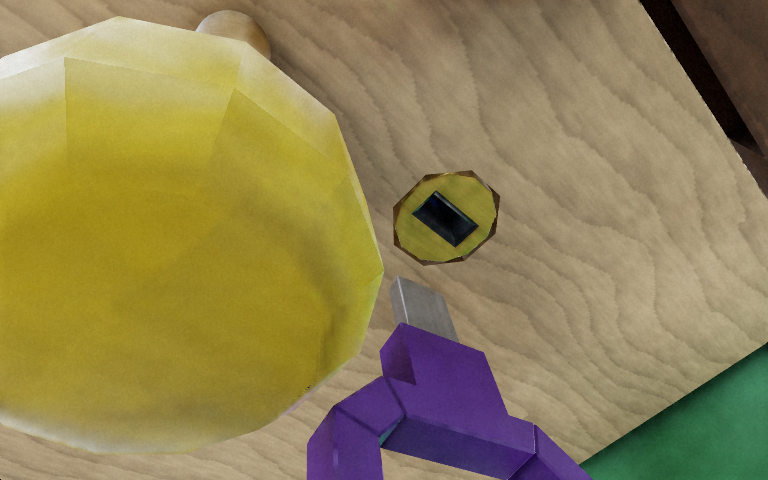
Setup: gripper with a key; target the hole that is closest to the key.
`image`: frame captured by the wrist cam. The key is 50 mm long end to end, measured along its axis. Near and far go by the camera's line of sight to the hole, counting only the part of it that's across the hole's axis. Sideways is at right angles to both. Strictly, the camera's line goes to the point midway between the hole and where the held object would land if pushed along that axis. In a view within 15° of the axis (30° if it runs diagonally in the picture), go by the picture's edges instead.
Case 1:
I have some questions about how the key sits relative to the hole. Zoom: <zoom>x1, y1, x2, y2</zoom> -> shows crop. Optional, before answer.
<zoom>220, 90, 540, 410</zoom>
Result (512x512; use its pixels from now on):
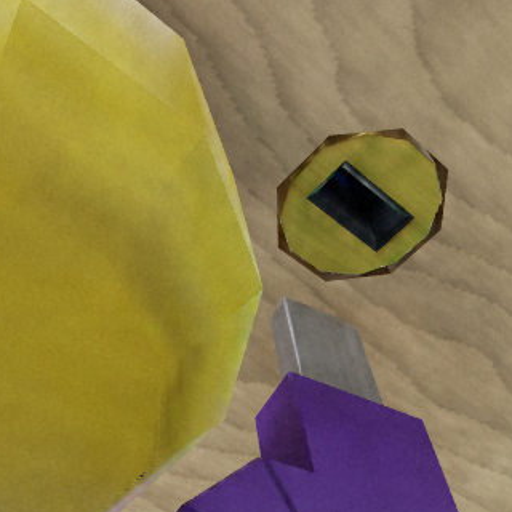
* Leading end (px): (310, 312)
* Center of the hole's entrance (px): (360, 209)
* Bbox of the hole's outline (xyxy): [313, 166, 406, 244]
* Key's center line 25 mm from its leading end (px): (365, 509)
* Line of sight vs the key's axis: 38°
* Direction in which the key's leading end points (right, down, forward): [-0.12, -0.53, 0.84]
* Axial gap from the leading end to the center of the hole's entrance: 10.7 mm
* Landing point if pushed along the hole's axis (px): (290, 251)
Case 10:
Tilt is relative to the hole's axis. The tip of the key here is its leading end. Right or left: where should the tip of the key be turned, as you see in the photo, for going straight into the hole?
left
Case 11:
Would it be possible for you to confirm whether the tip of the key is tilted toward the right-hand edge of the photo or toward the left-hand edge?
It is tilted toward the right-hand edge.
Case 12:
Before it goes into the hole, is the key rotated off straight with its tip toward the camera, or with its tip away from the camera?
It's rotated with its tip away from the camera.
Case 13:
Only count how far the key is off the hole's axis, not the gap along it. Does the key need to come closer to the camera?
Yes.
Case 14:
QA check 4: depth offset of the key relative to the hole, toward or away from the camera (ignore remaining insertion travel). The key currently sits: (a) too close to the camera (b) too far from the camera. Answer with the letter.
b
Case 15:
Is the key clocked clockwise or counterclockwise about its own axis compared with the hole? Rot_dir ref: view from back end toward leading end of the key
Counterclockwise
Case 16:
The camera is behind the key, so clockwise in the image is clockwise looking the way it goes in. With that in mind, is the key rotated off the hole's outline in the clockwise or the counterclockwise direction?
It's rotated off in the counterclockwise direction.
